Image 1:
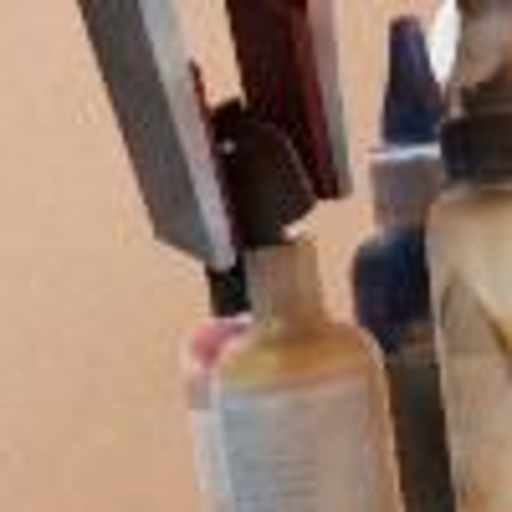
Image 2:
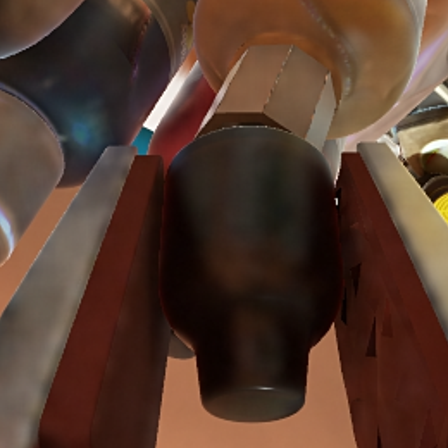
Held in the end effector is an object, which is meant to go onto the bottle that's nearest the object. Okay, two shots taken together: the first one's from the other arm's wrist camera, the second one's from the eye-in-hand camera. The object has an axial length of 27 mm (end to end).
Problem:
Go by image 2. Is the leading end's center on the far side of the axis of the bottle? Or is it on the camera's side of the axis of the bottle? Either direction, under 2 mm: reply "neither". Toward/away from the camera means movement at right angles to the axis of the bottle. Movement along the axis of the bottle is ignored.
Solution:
neither
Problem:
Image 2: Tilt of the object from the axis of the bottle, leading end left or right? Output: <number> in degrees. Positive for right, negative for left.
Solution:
-18
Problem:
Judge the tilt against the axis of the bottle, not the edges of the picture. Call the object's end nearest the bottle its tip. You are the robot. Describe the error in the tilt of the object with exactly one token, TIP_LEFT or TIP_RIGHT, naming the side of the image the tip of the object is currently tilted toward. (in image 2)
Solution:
TIP_LEFT
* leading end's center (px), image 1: (272, 225)
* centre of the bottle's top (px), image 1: (278, 242)
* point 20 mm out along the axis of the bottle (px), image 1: (266, 144)
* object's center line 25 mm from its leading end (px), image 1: (219, 114)
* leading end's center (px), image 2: (249, 183)
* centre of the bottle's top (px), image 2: (252, 158)
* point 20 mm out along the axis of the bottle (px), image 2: (194, 293)
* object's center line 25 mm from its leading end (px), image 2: (252, 386)
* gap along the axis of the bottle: 3.6 mm
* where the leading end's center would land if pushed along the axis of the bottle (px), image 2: (257, 162)
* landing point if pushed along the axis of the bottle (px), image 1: (274, 243)
